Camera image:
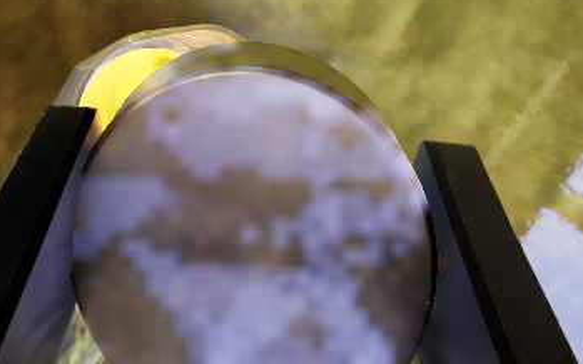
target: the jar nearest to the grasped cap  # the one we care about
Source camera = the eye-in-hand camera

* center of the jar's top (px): (138, 139)
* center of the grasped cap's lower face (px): (247, 203)
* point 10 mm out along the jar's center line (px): (120, 148)
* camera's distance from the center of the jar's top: 11.5 cm
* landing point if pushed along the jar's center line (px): (264, 163)
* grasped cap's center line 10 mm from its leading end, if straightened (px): (237, 226)

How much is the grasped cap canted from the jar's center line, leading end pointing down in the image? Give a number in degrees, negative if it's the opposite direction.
-9

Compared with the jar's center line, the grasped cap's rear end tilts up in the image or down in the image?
down

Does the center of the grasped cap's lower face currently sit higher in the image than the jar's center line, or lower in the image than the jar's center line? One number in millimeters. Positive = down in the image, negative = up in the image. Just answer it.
3.6

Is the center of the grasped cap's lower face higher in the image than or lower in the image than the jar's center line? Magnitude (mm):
lower, 3.6 mm

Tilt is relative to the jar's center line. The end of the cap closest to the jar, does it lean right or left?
It leans left.
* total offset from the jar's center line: 25.4 mm
